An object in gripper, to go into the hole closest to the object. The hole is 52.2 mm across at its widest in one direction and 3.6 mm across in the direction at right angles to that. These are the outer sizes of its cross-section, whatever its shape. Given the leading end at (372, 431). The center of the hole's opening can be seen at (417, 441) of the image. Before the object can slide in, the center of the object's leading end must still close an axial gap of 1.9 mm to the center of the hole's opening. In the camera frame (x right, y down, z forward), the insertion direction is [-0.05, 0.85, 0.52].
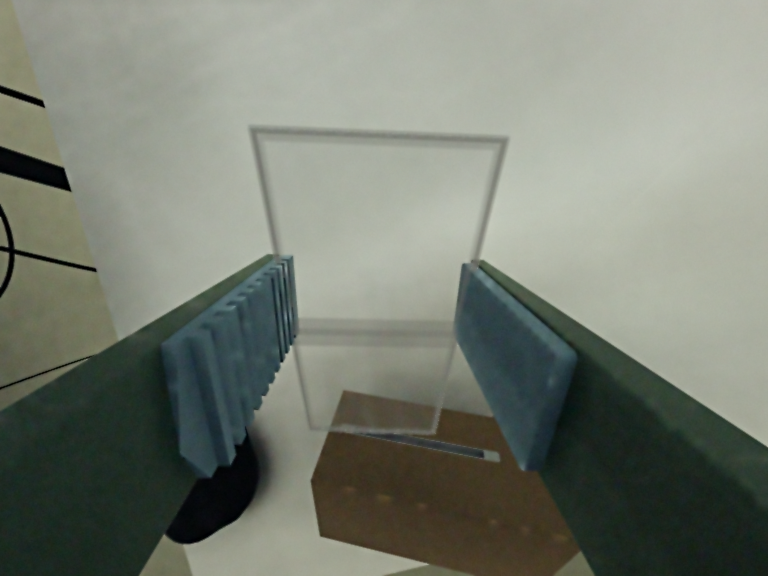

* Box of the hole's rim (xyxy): [354, 428, 484, 456]
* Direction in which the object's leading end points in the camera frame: [-0.04, 0.83, 0.56]
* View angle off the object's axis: 29 degrees
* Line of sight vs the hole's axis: 31 degrees
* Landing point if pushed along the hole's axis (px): (372, 434)
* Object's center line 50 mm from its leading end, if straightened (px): (376, 337)
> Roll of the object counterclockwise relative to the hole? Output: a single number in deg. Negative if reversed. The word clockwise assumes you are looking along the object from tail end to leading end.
10
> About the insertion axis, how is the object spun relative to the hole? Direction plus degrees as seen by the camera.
CCW 10°
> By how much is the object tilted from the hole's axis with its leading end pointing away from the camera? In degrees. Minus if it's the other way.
2
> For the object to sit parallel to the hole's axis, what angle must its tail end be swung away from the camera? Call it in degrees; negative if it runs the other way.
2
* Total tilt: 2 degrees
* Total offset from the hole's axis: 18.6 mm
